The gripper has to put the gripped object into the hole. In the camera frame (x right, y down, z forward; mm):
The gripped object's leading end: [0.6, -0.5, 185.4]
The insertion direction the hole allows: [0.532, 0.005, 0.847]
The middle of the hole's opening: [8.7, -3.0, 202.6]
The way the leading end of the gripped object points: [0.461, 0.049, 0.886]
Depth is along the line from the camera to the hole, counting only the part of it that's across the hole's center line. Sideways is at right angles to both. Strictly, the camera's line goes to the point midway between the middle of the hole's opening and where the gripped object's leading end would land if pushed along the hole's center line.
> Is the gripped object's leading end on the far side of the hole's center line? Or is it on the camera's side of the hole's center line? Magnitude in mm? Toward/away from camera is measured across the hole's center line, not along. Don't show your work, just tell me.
camera's side, 2.4 mm
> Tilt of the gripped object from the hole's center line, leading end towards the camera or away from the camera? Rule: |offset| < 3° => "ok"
away
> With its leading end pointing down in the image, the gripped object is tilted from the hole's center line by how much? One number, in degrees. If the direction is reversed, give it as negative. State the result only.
+2.6
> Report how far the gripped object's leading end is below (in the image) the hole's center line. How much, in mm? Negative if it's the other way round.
+2.6
